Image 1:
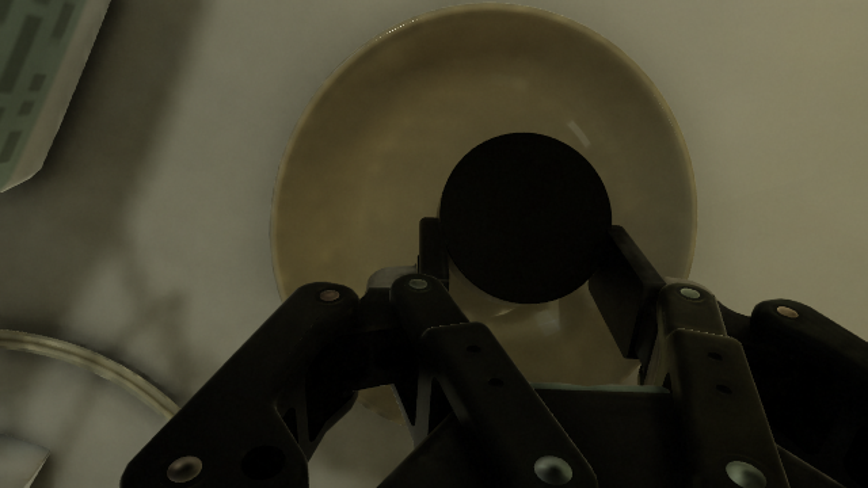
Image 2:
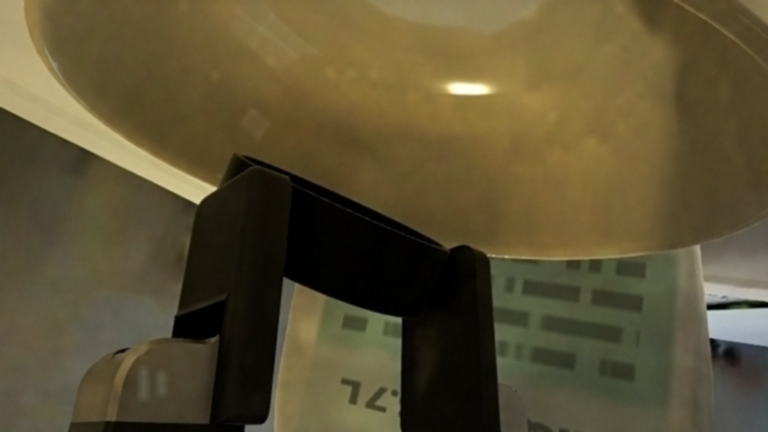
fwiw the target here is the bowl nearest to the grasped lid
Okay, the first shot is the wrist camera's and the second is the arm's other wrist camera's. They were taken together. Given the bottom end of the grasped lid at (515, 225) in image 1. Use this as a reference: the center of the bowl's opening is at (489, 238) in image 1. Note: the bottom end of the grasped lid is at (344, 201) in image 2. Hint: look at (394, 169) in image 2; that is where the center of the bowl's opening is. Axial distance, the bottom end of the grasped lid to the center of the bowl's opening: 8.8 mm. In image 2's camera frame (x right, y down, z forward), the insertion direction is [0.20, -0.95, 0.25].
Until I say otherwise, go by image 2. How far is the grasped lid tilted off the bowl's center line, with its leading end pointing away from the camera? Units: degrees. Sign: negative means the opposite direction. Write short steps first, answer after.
If it were straight, the grasped lid would be seen about 75° from end-on
It's seen about 93° from end-on
Its rear end leans 93 - 75 = 18° farther from the camera, so its leading end points closer to the camera
Answer: -18
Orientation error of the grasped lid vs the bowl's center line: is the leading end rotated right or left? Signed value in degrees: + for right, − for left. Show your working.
Leading end at (344, 201)
10 mm back along its center line: (325, 244)
If it were straight, that would be at (334, 246)
The difference has a component of 10.2 px left
At about 4.8 px/mm, that's 10.2 / 4.8 = 2.1 mm
Its rear end leans asin(2.1 / 10) = 12° that way, so its leading end points right
Answer: +12
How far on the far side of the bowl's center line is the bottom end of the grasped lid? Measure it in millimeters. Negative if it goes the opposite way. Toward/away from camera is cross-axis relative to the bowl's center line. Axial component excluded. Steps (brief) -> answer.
Image 2: leading end at (344, 201), bowl at (394, 169)
Image 1: leading end at (515, 225), bowl at (489, 238)
Let g be the gap along the axis, d the offset away from image 2's camera, and s the offset to the right in image 2
s ≈ -8.9 mm
In image 2 it looks 8.6 mm out along the axis: 0.94 g + 0.33 d + 0.01 s = 8.6
In image 1 it looks 1.5 mm out along the axis: 0.26 g - 0.96 d - 0.05 s = 1.5
Solving: g = 8.8 mm, d = 1.3 mm
Answer: +1.3
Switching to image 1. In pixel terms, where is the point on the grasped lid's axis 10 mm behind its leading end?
(523, 219)
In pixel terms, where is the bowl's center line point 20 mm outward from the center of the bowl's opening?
(499, 253)
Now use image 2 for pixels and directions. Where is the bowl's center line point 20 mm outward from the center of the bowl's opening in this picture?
(375, 260)
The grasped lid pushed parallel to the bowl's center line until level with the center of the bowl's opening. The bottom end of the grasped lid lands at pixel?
(353, 162)
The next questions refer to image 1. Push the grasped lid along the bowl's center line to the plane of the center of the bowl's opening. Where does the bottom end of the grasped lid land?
(510, 220)
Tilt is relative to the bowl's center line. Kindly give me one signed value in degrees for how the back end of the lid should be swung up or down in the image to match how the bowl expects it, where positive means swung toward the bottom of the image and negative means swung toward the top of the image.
+21°
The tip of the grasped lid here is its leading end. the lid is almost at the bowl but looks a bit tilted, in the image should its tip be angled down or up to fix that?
its tip should be angled up.
